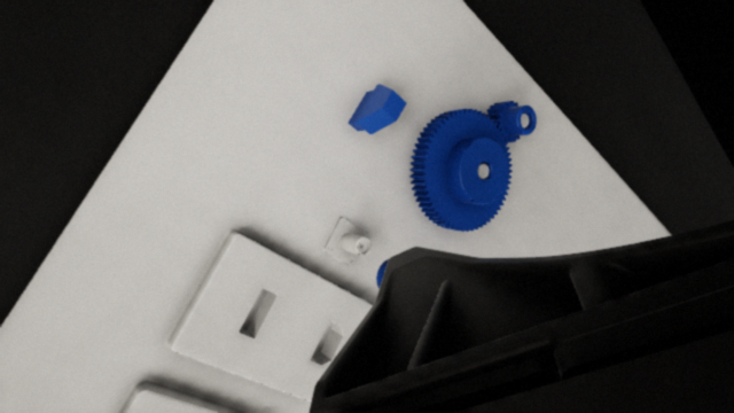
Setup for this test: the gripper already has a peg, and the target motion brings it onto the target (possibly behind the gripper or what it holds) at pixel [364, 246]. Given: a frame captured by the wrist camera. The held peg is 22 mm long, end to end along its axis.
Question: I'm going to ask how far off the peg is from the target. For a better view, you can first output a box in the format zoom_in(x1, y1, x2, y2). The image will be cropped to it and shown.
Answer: zoom_in(280, 190, 420, 330)
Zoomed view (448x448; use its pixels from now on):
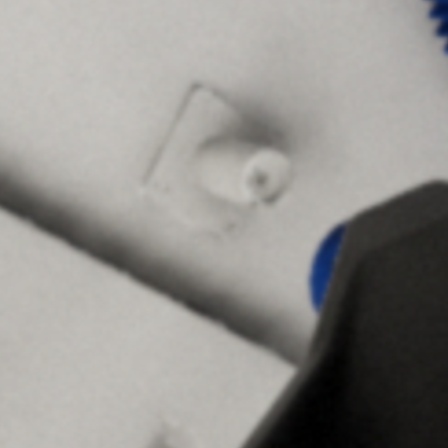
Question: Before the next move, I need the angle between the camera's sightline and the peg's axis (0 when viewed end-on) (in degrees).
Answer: 38 degrees
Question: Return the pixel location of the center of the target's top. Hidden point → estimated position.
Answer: (270, 179)
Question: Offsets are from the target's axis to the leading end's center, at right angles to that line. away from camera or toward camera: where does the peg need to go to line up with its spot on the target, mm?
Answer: away from camera, 6 mm
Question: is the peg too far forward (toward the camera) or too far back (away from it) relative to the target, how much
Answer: too far forward, 6 mm
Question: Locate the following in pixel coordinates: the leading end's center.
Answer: (357, 275)
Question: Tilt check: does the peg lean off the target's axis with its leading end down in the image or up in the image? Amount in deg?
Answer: down, 2 degrees
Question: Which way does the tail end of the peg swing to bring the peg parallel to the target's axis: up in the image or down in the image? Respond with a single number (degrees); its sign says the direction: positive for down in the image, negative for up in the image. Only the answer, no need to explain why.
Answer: 2
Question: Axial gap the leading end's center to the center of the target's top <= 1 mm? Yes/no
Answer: no
